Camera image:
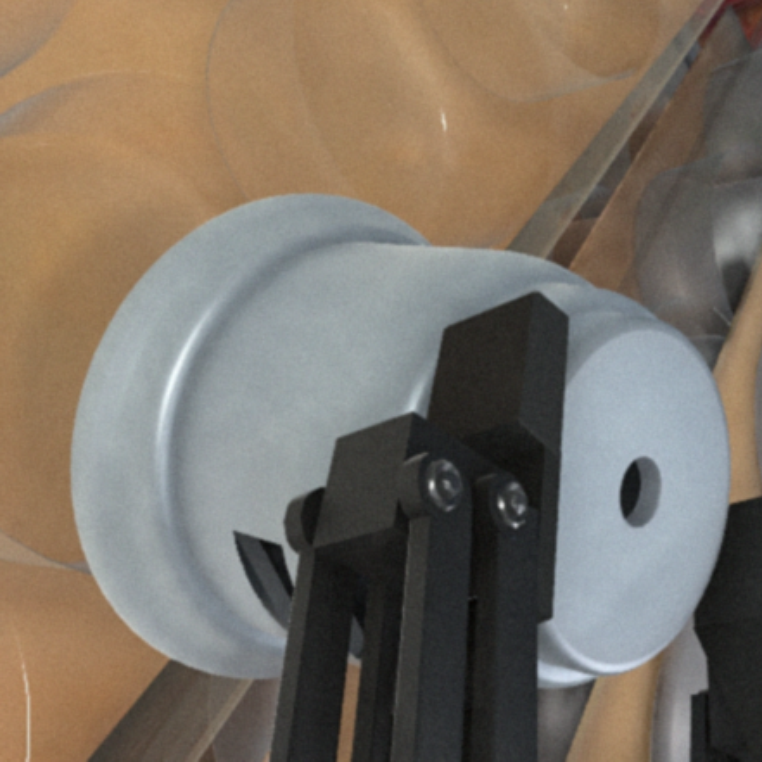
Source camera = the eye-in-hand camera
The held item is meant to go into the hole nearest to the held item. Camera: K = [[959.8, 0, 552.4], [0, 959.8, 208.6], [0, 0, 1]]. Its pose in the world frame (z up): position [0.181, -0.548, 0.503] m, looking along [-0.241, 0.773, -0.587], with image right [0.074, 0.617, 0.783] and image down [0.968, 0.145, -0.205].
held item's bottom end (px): (309, 425)
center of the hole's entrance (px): (186, 312)
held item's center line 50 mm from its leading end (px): (483, 460)
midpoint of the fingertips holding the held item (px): (635, 442)
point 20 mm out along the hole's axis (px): (246, 297)
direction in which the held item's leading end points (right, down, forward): [-0.74, 0.04, 0.67]
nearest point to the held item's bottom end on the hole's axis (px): (237, 299)
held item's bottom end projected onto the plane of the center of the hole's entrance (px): (256, 431)

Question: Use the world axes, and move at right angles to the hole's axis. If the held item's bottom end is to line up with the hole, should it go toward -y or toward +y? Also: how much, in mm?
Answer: -y, 16.5 mm

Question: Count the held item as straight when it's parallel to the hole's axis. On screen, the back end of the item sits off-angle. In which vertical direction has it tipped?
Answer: Down

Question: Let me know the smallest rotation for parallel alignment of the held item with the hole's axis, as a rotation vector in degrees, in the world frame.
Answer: [-4, -10, 0]

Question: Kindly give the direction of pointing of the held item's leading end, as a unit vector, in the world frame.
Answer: [-0.18, 0.06, -0.98]

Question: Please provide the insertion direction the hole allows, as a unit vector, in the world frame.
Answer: [0.00, 0.00, -1.00]

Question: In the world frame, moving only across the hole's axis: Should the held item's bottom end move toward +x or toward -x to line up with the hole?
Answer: -x

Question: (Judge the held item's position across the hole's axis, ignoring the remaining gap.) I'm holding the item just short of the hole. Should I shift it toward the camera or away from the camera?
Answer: I should shift it toward the camera.

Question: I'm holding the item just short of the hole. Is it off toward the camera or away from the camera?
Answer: It's off away from the camera.

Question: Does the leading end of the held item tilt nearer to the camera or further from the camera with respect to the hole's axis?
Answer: further

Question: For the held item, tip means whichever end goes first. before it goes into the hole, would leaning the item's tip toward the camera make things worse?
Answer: no
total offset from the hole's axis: 29.1 mm
